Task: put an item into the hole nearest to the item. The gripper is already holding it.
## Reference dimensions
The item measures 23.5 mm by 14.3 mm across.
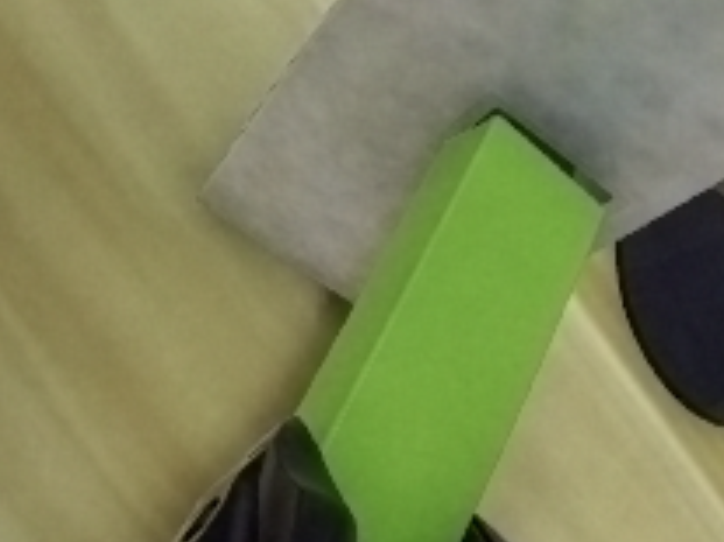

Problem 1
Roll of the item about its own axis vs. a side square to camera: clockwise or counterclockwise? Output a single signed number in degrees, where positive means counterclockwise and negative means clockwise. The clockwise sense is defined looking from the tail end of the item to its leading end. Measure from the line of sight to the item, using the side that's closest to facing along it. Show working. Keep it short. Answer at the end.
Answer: Across its leading end, its midline runs from x=470, y=126 to x=577, y=218
Square to the camera, that would run from x=457, y=141 to x=594, y=207
So it's rolled about 27° clockwise
=> -27
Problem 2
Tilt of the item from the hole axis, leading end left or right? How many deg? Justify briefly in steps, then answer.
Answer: Leading end at x=525, y=173
50 mm back along its center line: x=382, y=466
If it were straight, that would be at x=419, y=462
The difference has a component of 35.3 px left
At about 7.93 px/mm, that's 35.3 / 7.93 = 4.5 mm
Its tail end leans asin(4.5 / 50) = 5° that way, so its leading end points right
=> right, 5°
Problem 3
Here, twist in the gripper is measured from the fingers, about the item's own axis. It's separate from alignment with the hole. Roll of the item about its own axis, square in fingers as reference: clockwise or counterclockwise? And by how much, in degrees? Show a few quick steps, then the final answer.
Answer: Across its leading end, its midline runs from x=470, y=126 to x=577, y=218
Square in the fingers, that would run from x=469, y=126 to x=578, y=218
So it's rolled about 2° clockwise
=> clockwise, 2°
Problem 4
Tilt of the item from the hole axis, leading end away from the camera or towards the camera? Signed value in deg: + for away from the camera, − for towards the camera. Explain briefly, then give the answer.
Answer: If it were straight, the item would be seen about 47° from end-on
It's seen about 57° from end-on
Its tail end leans 57 - 47 = 10° away from the camera, so its leading end points towards the camera
=> -10
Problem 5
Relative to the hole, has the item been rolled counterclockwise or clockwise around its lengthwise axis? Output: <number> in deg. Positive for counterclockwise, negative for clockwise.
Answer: -6
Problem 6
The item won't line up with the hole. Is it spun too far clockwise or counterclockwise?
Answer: It's spun 6° too far clockwise.
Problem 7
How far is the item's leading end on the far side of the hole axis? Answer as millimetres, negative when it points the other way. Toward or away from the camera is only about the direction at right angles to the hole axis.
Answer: -4.7
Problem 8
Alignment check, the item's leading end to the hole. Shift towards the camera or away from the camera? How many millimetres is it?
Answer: away, 4.7 mm
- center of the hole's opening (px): x=528, y=174
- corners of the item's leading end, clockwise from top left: x=444, y=139, x=498, y=111, x=607, y=209, x=548, y=227
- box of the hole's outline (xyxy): [443, 106, 614, 234]
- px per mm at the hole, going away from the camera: 4.2
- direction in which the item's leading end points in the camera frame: [0.43, -0.81, 0.40]
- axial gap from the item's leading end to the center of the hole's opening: 4.5 mm
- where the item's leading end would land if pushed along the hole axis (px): x=532, y=154
